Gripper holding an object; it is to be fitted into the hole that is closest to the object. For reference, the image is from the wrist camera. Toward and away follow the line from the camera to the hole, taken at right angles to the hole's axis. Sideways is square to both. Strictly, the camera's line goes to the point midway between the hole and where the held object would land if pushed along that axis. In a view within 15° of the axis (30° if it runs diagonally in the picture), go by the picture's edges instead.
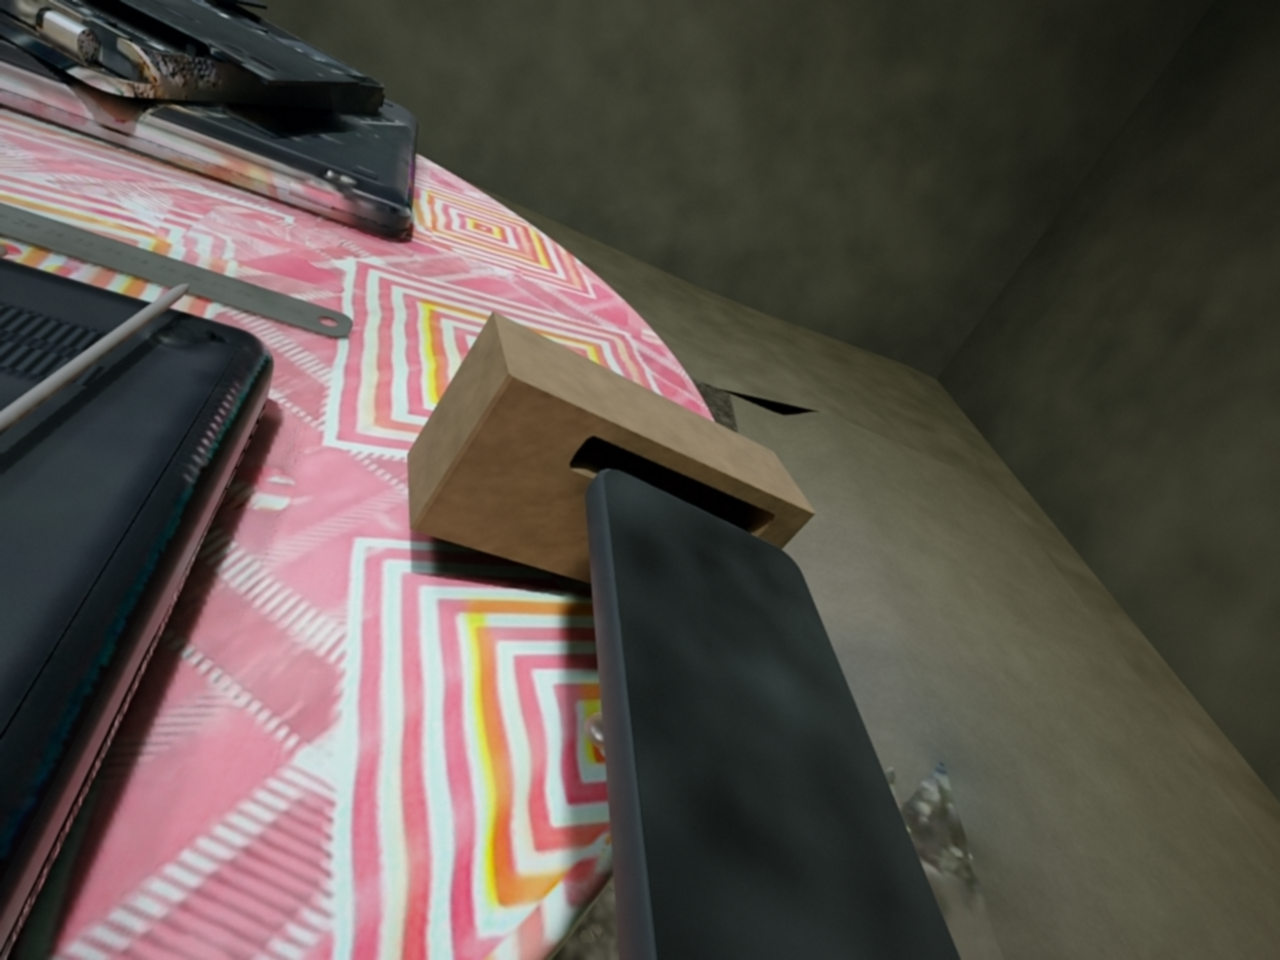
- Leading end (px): [695, 518]
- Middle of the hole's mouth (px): [680, 493]
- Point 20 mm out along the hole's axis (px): [700, 535]
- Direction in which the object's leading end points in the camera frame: [-0.10, -0.58, 0.80]
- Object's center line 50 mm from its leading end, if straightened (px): [759, 648]
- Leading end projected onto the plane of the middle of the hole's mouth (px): [679, 486]

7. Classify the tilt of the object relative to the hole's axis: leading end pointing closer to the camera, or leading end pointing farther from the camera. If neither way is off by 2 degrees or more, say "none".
Farther

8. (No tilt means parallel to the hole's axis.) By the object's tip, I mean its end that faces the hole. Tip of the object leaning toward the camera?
No

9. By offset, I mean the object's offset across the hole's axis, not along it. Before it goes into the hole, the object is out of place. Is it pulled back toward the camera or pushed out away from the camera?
Pulled back

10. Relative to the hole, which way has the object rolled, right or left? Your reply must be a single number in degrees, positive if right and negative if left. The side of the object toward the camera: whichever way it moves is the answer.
-2

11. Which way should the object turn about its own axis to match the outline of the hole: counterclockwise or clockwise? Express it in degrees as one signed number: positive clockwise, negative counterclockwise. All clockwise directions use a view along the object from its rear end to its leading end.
2
